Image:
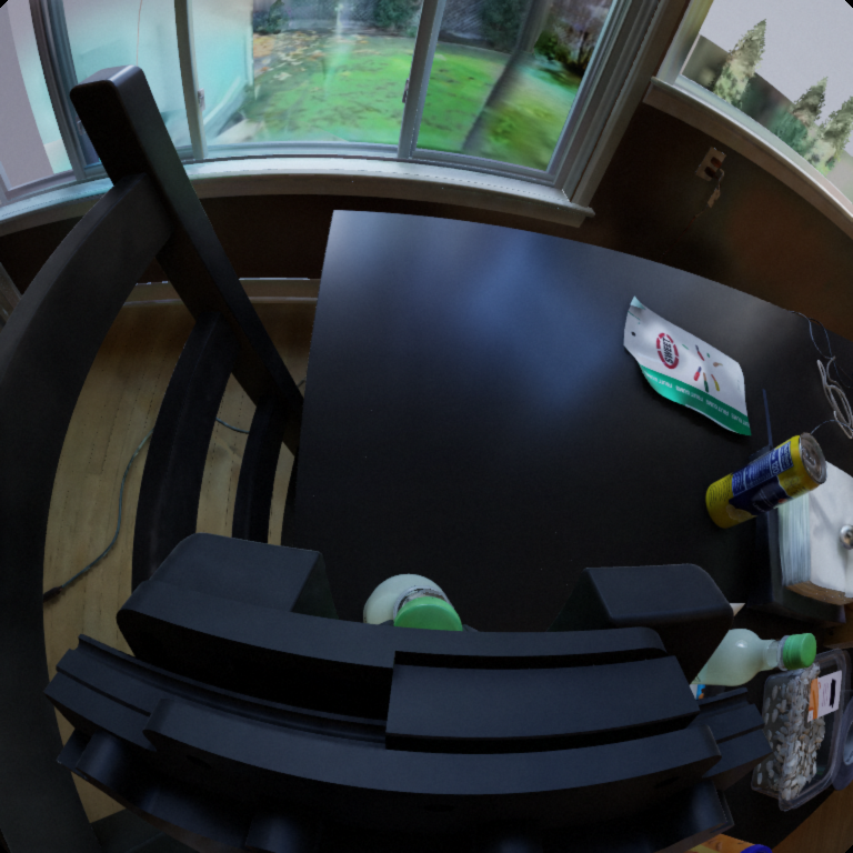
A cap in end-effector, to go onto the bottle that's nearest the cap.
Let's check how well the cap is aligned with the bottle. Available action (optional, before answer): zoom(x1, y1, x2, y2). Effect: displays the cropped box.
zoom(370, 550, 520, 700)
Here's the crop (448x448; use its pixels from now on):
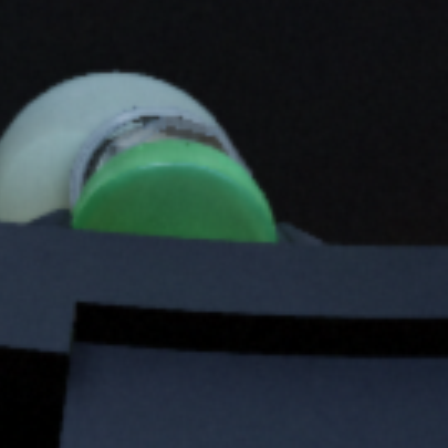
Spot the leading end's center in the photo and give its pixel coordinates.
(171, 235)
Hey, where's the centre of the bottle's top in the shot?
(179, 188)
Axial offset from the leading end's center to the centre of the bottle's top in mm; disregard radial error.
Hard to tell from nearly end-on: roughly 1 to 19 mm. A side view would help.
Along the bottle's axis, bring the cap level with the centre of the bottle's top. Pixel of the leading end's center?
(160, 234)
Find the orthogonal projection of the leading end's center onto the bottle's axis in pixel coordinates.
(191, 187)
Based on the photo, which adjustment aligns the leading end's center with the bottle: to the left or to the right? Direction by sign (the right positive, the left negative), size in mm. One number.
3
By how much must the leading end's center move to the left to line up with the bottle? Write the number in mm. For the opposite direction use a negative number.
-3
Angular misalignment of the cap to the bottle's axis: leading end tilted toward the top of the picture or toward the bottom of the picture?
Up
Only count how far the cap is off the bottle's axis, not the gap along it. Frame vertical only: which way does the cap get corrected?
Toward the top
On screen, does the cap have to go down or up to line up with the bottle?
Up
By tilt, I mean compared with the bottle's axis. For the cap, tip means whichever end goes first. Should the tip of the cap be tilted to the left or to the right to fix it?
The tip should be tilted to the left.
